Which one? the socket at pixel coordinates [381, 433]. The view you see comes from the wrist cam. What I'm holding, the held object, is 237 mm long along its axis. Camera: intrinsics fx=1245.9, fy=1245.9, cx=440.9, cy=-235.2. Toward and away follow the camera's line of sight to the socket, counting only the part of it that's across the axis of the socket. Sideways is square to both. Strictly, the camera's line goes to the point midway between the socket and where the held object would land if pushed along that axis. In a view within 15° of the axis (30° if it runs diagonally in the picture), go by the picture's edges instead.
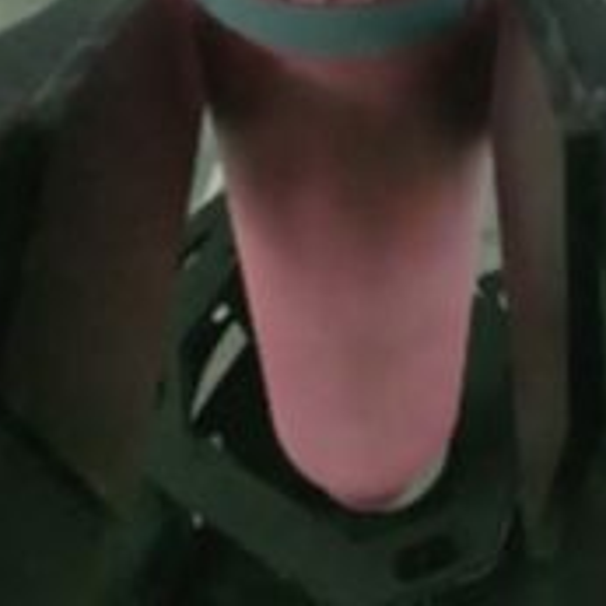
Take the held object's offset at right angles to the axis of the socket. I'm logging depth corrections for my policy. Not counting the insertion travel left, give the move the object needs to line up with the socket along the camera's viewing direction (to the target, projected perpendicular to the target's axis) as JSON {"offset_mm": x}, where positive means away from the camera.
{"offset_mm": 12}
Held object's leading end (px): x=368, y=465
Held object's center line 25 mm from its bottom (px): x=366, y=418
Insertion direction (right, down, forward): [0.11, 0.71, 0.69]
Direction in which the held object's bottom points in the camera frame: [-0.03, 0.72, 0.69]
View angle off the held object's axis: 17°
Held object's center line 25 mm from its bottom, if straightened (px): x=347, y=420
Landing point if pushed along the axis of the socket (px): x=385, y=502
